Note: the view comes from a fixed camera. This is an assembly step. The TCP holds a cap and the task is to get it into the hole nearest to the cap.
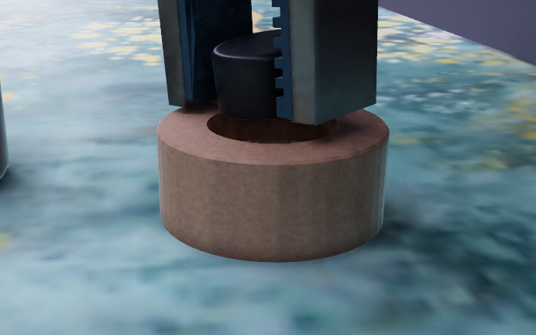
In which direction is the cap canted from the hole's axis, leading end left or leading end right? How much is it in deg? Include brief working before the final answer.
Leading end at (274, 100)
10 mm back along its center line: (268, 58)
If it were straight, that would be at (275, 57)
The difference has a component of 6.6 px left
At about 4.44 px/mm, that's 6.6 / 4.44 = 1.5 mm
Its upper end leans asin(1.5 / 10) = 9° that way, so its leading end points right
So: 9 degrees right
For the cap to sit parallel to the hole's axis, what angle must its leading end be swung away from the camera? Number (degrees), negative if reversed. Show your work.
Leading end at (274, 100)
10 mm back along its center line: (268, 58)
If it were straight, that would be at (275, 57)
The difference has a component of 0.5 px toward the camera
At about 0.87 px/mm, that's 0.5 / 0.87 = 0.6 mm
Its upper end leans asin(0.6 / 10) = 3° that way, so its leading end points away from the camera
So: -3
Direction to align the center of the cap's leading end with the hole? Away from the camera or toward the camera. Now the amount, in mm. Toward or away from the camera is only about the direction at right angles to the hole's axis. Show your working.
Leading end at (274, 100), hole at (272, 123)
Gap along the axis ≈ 3.1 mm
Pushed straight in, it lands at (274, 114)
Its miss has a component of 9.1 px away from the camera
Scale that way ≈ 1.23 px/mm
Offset = 9.1 / 1.23 = 7.4 mm
So: 7.4 mm toward
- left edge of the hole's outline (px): (206, 122)
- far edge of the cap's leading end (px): (274, 84)
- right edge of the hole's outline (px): (338, 123)
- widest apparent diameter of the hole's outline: 131 px
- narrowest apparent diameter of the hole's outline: 37 px
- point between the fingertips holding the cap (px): (268, 100)
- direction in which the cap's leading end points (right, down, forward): [0.15, 0.92, 0.37]
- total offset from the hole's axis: 7.5 mm
